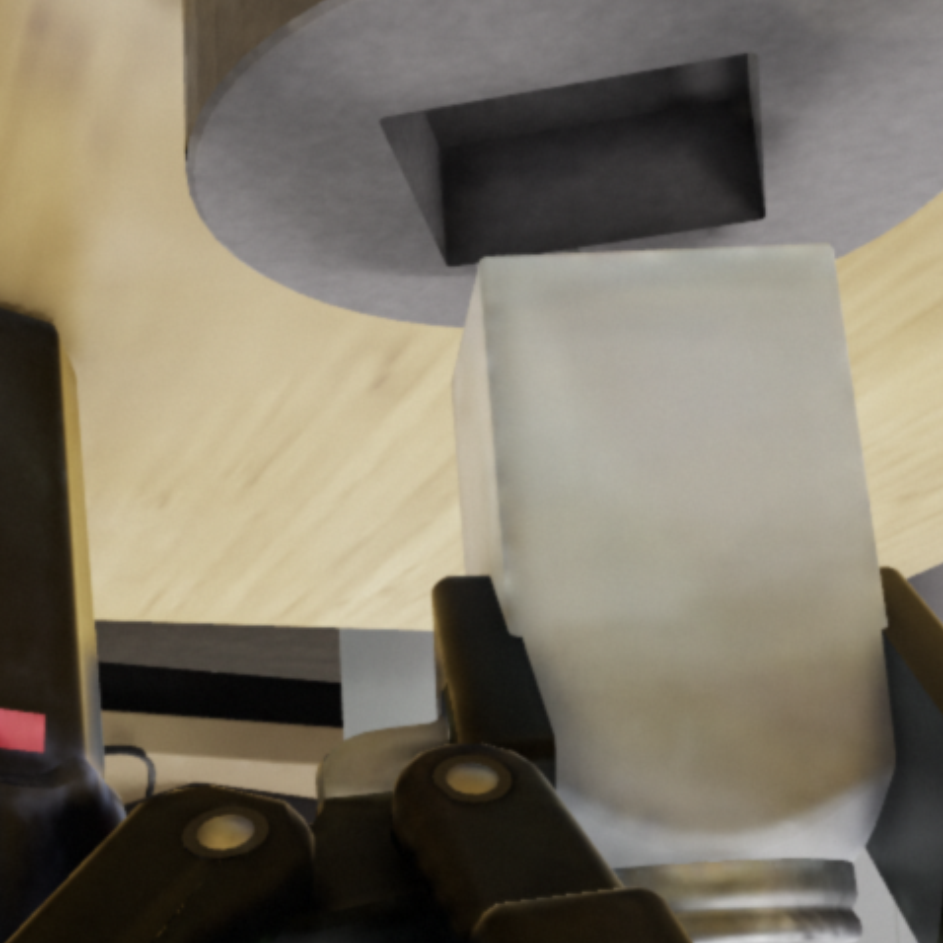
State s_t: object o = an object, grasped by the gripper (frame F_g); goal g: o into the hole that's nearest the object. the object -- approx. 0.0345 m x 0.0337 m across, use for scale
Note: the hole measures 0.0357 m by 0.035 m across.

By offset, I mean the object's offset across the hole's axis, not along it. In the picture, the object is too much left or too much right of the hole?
Too much right
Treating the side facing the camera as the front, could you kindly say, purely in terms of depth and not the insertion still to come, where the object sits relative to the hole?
Behind it
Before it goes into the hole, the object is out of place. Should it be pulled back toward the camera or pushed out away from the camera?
Pulled back
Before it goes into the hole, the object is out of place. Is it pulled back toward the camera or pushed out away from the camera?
Pushed out
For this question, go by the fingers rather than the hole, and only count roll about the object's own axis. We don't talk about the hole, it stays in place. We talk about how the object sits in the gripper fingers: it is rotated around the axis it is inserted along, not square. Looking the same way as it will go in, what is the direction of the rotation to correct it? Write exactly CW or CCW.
CCW
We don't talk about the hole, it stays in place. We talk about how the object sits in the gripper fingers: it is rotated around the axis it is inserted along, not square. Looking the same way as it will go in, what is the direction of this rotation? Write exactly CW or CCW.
CW
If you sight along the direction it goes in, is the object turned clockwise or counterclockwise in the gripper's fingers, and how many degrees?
Clockwise, 2 degrees
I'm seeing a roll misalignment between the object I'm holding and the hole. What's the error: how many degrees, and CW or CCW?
16° CW
